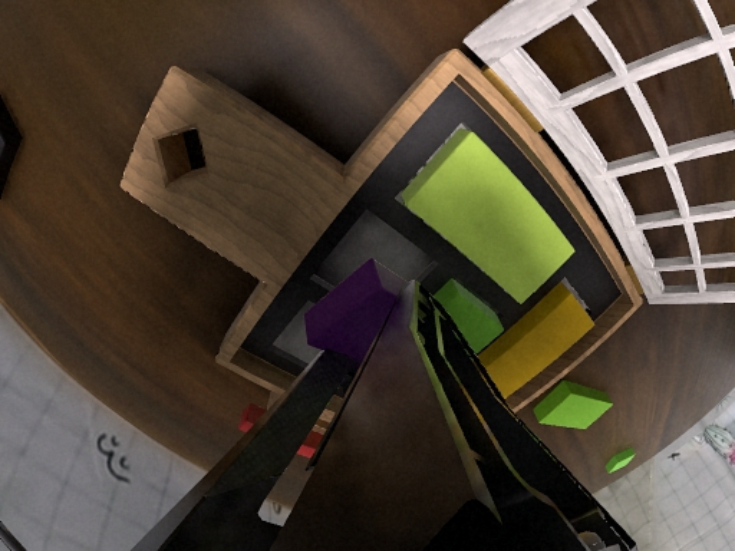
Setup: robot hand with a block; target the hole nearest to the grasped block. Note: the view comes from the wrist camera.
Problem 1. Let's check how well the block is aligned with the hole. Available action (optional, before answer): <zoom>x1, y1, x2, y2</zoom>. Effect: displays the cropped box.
<zoom>250, 160, 530, 440</zoom>
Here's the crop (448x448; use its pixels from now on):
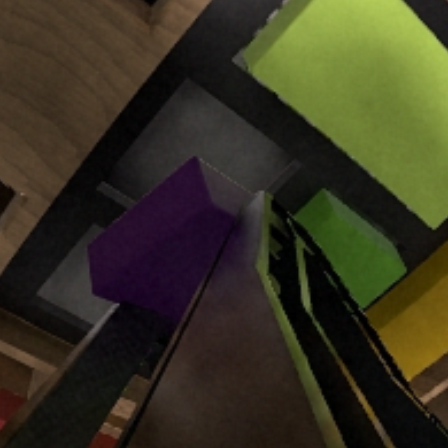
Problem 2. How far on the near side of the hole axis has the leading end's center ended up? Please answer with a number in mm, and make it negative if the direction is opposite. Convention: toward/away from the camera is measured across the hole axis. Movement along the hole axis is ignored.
-4.1
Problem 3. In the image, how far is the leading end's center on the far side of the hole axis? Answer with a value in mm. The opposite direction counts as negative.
+4.1
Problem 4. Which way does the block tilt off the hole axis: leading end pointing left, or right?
left
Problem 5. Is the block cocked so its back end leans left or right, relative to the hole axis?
right
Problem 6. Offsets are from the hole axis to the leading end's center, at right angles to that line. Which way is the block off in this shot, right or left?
It's off to the left.
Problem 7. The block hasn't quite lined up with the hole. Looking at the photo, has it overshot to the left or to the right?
It has overshot to the left.
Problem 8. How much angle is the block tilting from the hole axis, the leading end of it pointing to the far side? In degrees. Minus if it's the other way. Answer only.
-16
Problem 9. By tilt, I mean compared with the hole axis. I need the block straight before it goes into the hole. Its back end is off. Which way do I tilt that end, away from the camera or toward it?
Toward the camera.
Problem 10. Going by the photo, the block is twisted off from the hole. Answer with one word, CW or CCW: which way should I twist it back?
CCW
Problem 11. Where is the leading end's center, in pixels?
(189, 230)
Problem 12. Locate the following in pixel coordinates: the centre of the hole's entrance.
(199, 176)
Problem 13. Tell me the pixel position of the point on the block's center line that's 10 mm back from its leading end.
(201, 274)
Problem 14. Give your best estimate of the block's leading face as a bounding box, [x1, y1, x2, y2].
[84, 152, 287, 287]
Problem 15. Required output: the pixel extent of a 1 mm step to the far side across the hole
4.4
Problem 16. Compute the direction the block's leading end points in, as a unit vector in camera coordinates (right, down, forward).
[-0.21, -0.71, 0.68]
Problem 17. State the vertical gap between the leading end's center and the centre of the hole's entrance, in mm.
12.0
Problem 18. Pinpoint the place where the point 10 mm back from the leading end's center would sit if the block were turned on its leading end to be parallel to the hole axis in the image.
(191, 264)
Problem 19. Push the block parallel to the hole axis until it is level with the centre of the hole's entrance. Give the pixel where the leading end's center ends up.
(186, 195)
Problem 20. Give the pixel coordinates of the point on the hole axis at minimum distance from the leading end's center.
(202, 210)
